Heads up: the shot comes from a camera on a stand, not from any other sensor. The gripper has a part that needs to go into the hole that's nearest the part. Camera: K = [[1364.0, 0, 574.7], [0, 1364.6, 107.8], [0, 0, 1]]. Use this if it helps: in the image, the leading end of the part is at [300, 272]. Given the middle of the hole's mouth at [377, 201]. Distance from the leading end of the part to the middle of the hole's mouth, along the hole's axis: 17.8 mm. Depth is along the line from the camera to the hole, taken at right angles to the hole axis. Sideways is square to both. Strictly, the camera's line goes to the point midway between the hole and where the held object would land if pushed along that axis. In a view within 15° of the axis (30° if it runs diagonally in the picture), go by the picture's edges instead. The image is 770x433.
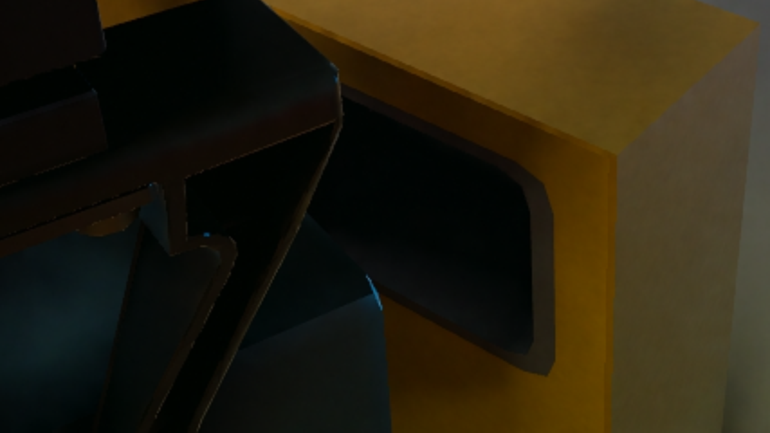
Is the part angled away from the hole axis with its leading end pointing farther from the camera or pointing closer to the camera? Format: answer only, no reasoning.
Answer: Closer

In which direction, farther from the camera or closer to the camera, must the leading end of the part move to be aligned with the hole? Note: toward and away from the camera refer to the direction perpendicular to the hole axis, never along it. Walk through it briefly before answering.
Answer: Leading end at [300, 272], hole at [377, 201]
Gap along the axis ≈ 17.8 mm
Pushed straight in, it lands at [386, 203]
Its miss has a component of 6.2 px closer to the camera
Scale that way ≈ 3.7 px/mm
Offset = 6.2 / 3.7 = 1.7 mm
=> Farther

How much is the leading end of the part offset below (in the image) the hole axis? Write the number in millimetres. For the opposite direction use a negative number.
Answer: 1.1

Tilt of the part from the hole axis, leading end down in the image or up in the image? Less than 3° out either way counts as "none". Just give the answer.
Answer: Down

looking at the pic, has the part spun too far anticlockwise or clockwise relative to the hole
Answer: anticlockwise

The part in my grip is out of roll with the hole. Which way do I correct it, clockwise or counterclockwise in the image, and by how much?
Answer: Clockwise, by 3°.

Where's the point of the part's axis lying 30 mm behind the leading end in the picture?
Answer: [85, 359]

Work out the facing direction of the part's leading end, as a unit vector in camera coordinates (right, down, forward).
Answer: [0.80, -0.31, 0.52]

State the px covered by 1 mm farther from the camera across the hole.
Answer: 3.7

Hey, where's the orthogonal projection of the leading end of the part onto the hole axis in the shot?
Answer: [290, 269]
